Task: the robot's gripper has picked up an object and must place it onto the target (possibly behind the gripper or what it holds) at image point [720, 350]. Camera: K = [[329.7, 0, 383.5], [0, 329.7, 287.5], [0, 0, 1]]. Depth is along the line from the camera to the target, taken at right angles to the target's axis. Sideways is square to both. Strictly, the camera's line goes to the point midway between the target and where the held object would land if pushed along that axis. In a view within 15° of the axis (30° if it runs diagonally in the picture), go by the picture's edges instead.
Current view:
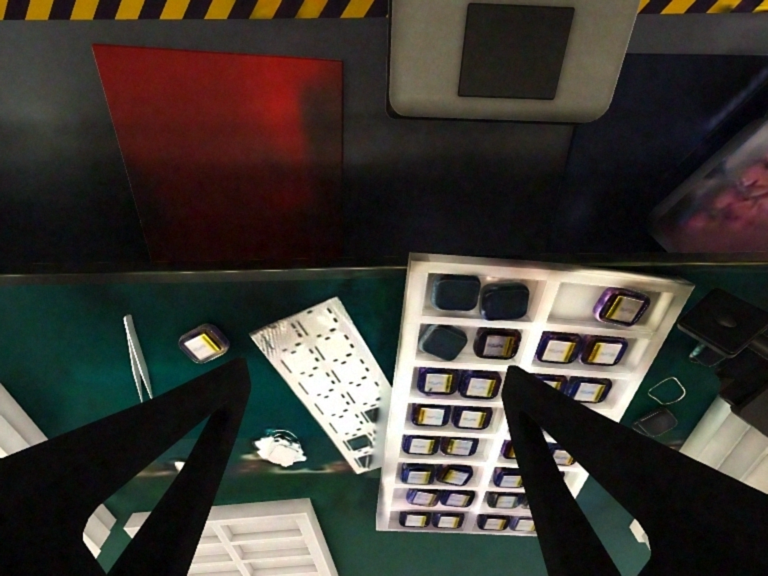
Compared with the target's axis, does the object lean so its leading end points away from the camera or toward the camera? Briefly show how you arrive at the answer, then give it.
Leading end at (740, 365)
10 mm back along its center line: (750, 370)
If it were straight, that would be at (749, 372)
The difference has a component of 0.9 px toward the camera
At about 0.7 px/mm, that's 0.9 / 0.7 = 1.3 mm
Its tail end leans asin(1.3 / 10) = 7° that way, so its leading end points away from the camera
Final answer: Away
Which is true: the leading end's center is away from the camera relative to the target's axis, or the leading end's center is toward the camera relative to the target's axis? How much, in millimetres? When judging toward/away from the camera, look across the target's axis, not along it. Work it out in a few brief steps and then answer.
Leading end at (740, 365), target at (720, 350)
Gap along the axis ≈ 29.2 mm
Pushed straight on, it lands at (715, 348)
Its miss has a component of 4.3 px toward the camera
Scale that way ≈ 0.66 px/mm
Offset = 4.3 / 0.66 = 6.5 mm
Final answer: 6.5 mm toward
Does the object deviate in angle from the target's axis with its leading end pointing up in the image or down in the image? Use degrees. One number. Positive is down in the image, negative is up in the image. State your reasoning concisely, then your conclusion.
Leading end at (740, 365)
10 mm back along its center line: (750, 370)
If it were straight, that would be at (749, 372)
The difference has a component of 1.4 px up in the image
At about 1.13 px/mm, that's 1.4 / 1.13 = 1.2 mm
Its tail end leans asin(1.2 / 10) = 7° that way, so its leading end points down in the image
Final answer: 7
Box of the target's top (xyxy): [694, 329, 746, 369]
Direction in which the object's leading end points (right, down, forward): [0.03, -0.29, 0.96]
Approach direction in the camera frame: [-0.01, -0.45, 0.89]
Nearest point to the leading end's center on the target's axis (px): (745, 367)
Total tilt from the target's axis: 10°
